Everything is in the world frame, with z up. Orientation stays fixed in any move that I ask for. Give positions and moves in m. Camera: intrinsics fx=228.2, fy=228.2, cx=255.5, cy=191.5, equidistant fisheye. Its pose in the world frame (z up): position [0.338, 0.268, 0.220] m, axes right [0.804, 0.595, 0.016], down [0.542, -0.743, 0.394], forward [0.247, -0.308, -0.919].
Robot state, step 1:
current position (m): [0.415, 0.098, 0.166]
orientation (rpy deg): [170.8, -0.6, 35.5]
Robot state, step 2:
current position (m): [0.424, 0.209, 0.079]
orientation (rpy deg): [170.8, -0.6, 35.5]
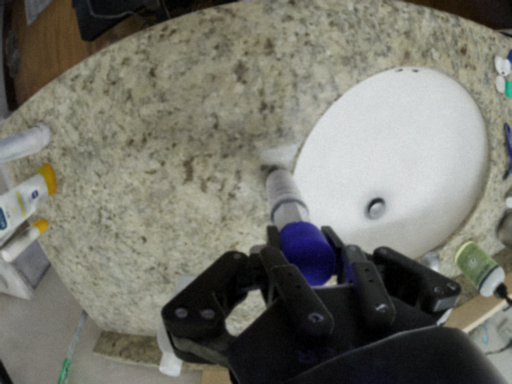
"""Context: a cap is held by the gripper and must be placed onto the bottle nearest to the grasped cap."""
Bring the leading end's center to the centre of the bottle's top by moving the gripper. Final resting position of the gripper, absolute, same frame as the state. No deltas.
[0.425, 0.207, 0.066]
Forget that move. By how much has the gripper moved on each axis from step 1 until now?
[0.009, 0.111, -0.087]
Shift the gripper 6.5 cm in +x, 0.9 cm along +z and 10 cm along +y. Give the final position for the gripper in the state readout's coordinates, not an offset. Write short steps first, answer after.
Now at [0.424, 0.209, 0.079]
Move by [0.065, 0.100, 0.009]
x: 0.424 + 0.065 = 0.489
y: 0.209 + 0.100 = 0.309
z: 0.079 + 0.009 = 0.088
Answer: [0.489, 0.309, 0.088]
